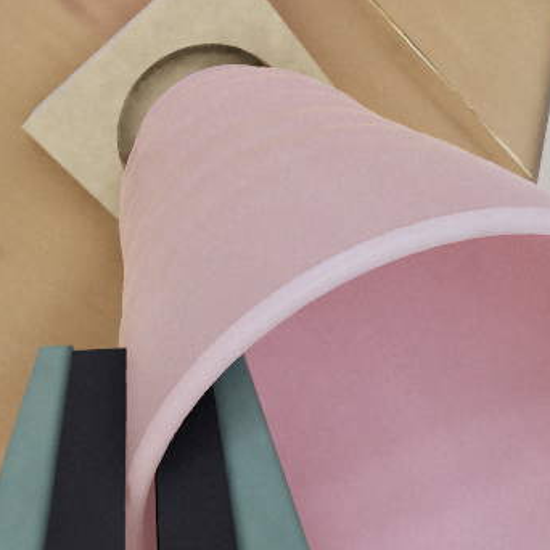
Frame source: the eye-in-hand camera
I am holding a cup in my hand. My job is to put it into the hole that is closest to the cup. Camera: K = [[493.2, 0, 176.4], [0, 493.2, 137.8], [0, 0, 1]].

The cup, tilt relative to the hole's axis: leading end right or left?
Left
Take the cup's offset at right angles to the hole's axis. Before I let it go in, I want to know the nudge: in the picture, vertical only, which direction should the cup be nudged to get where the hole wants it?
Up
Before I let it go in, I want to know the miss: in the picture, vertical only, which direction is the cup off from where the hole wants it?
Down
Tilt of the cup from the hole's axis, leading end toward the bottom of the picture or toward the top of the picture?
Up
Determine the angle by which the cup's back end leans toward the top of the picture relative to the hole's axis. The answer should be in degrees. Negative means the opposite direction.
-5
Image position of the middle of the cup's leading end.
(226, 156)
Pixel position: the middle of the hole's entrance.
(209, 136)
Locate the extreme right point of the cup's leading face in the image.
(313, 151)
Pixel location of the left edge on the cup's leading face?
(133, 162)
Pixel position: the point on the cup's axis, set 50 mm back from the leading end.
(288, 242)
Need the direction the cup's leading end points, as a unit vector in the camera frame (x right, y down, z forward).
[-0.19, -0.35, 0.92]
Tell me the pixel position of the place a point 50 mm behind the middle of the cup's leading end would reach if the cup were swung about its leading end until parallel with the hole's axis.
(273, 225)
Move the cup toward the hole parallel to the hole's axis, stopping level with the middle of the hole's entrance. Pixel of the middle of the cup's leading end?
(215, 141)
